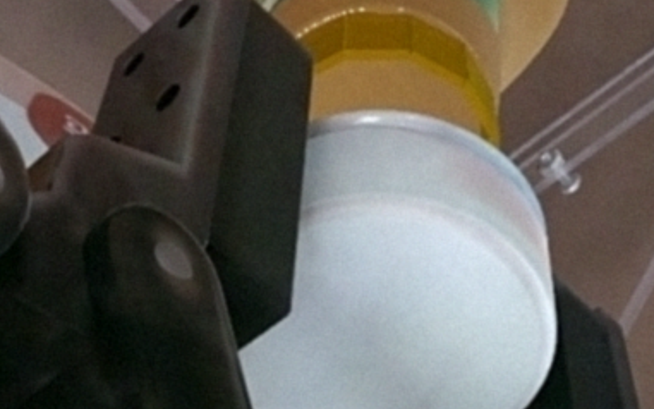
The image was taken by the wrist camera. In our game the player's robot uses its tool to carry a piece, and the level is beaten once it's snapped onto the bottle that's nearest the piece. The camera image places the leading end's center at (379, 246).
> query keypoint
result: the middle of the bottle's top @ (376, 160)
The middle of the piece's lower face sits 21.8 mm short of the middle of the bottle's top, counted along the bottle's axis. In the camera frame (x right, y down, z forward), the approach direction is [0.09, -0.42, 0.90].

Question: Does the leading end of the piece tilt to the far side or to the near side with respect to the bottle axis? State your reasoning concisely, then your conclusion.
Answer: If it were straight, the piece would be seen about 32° from end-on
It's seen about 38° from end-on
Its rear end leans 38 - 32 = 6° to the far side, so its leading end points to the near side
Answer: Near side
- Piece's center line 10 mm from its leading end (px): (378, 301)
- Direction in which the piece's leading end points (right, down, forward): [0.09, -0.51, 0.85]
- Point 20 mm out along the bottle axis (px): (375, 240)
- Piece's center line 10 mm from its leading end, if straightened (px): (379, 293)
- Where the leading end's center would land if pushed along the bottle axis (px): (379, 158)
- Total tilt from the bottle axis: 6°
